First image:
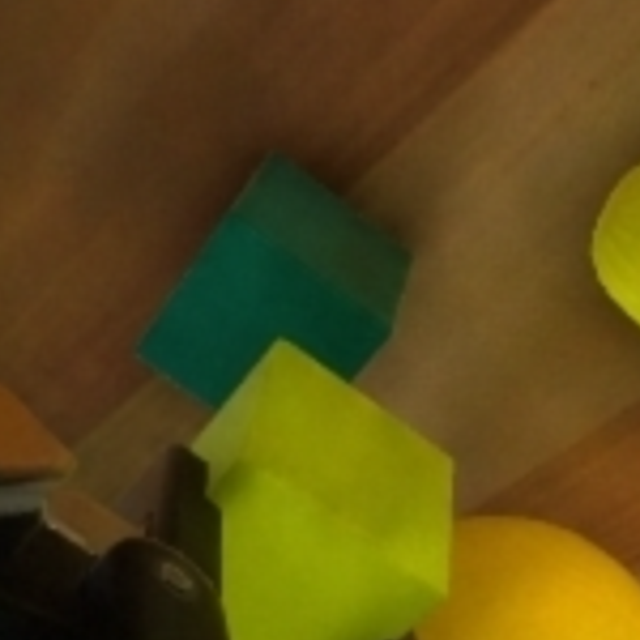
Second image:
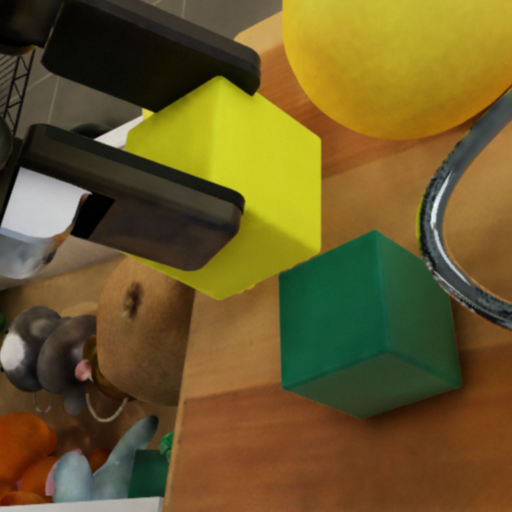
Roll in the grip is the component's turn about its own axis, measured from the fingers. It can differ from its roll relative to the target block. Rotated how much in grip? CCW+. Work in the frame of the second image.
+5°
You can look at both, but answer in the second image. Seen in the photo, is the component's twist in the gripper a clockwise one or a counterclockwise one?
It's a counterclockwise twist.
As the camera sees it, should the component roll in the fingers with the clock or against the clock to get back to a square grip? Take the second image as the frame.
with the clock
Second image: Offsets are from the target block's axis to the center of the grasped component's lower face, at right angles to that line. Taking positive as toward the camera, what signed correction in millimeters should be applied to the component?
+8.9 mm
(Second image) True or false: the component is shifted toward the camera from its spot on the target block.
False
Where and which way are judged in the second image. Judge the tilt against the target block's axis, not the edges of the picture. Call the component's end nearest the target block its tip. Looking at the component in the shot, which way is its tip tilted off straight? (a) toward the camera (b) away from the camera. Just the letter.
a
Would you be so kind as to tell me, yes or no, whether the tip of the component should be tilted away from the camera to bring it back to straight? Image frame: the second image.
Yes
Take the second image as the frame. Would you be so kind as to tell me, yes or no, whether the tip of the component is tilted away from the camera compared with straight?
No
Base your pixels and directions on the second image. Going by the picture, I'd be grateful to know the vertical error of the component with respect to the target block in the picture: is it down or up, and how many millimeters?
Up, 10.8 mm
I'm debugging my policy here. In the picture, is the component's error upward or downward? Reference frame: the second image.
Upward
